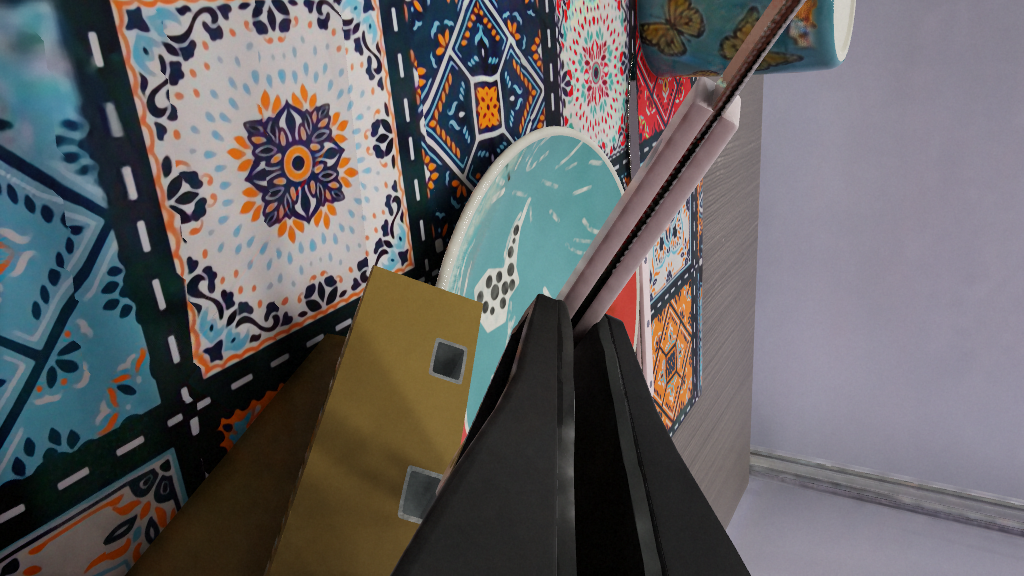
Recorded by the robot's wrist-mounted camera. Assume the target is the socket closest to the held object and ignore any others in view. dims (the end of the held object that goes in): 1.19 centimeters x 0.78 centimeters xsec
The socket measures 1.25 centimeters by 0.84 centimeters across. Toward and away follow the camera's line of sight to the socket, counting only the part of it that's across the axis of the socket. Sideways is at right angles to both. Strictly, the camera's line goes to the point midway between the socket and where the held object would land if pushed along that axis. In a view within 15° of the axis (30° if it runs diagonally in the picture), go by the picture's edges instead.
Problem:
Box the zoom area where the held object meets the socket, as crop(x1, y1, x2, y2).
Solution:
crop(380, 420, 530, 570)
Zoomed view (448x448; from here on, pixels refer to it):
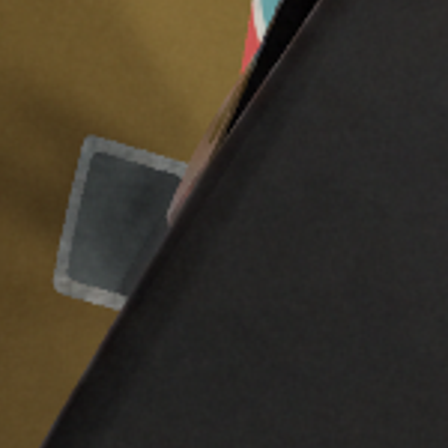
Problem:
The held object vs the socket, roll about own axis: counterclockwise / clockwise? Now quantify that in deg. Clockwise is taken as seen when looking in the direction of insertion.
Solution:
12° clockwise
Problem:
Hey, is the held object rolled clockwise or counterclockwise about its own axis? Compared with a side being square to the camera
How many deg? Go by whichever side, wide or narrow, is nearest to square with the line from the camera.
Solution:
9° counterclockwise
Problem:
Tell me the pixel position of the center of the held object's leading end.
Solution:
(218, 209)
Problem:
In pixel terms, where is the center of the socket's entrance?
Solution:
(126, 226)
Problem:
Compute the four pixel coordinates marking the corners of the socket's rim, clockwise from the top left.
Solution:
(91, 149), (185, 177), (163, 306), (63, 278)
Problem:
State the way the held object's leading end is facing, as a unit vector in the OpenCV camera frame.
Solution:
[-0.39, 0.68, 0.62]
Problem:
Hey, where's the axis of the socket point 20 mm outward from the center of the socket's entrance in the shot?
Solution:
(204, 93)
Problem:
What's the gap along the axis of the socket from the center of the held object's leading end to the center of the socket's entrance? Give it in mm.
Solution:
6 mm
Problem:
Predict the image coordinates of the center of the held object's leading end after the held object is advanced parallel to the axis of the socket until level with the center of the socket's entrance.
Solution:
(194, 247)
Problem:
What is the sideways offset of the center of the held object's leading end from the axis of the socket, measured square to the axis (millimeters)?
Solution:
6
